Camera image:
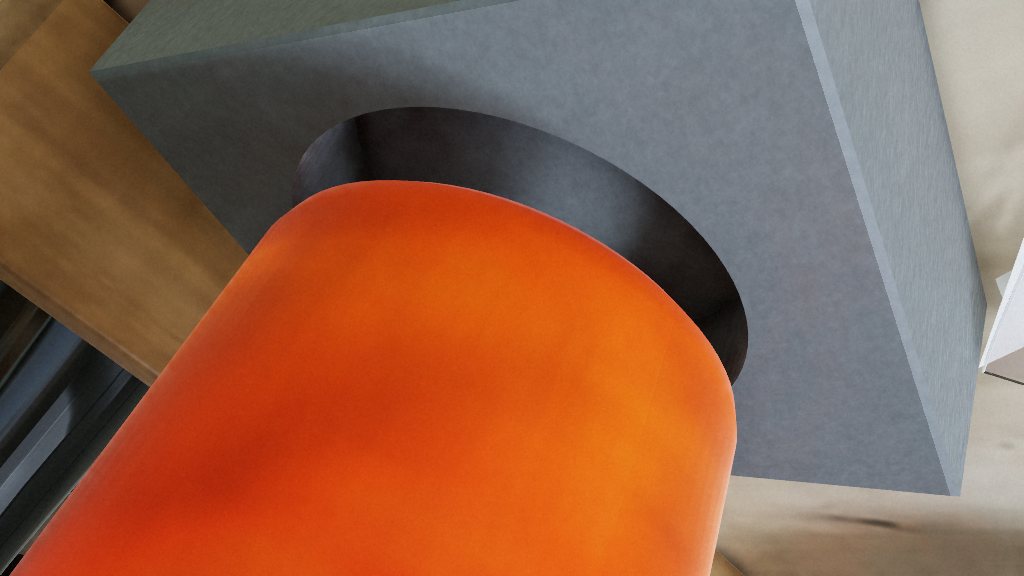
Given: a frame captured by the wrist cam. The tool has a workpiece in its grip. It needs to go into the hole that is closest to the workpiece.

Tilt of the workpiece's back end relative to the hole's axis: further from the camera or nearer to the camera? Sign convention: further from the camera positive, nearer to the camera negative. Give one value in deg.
1
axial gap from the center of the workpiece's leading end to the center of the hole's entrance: 11.1 mm
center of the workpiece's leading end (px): (504, 332)
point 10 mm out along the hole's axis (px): (484, 346)
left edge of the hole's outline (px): (290, 190)
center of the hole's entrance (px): (510, 290)
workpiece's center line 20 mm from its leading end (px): (444, 463)
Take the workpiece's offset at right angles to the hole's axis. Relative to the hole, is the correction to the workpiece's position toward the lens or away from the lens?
Away from the lens
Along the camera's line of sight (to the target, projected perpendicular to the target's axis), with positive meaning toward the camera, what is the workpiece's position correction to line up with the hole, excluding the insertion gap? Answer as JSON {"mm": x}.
{"mm": -7.4}
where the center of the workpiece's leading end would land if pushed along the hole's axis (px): (533, 268)
